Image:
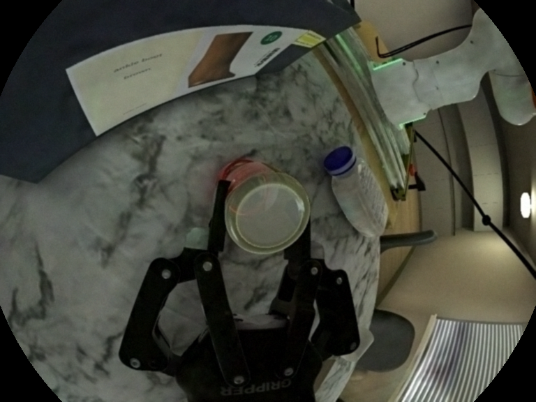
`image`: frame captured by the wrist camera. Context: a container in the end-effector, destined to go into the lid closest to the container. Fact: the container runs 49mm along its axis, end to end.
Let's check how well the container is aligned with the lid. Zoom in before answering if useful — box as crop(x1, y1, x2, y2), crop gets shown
crop(170, 100, 330, 260)
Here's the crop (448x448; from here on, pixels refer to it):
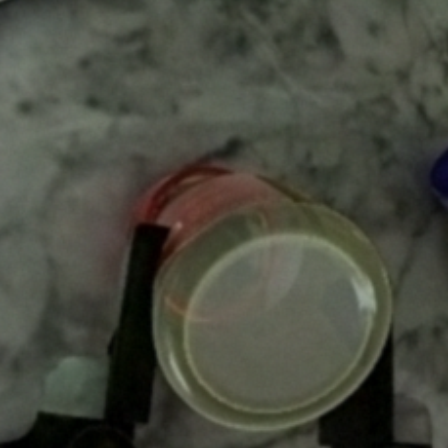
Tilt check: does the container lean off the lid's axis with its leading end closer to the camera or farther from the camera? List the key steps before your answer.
Leading end at (227, 252)
30 mm back along its center line: (256, 294)
If it were straight, that would be at (302, 238)
The difference has a component of 45.5 px closer to the camera
At about 3.9 px/mm, that's 45.5 / 3.9 = 11.7 mm
Its back end leans asin(11.7 / 30) = 23° that way, so its leading end points farther from the camera
=> Farther
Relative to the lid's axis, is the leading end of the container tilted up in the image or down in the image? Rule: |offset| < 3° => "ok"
Up
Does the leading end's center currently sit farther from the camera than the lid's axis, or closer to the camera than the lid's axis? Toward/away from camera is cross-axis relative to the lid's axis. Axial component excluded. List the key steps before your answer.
Leading end at (227, 252), lid at (216, 241)
Gap along the axis ≈ 14.0 mm
Pushed straight in, it lands at (200, 257)
Its miss has a component of 18.2 px closer to the camera
Scale that way ≈ 3.13 px/mm
Offset = 18.2 / 3.13 = 5.8 mm
=> Closer
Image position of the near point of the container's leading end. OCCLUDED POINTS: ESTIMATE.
(147, 259)
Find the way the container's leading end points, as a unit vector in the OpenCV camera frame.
[-0.27, -0.33, 0.90]
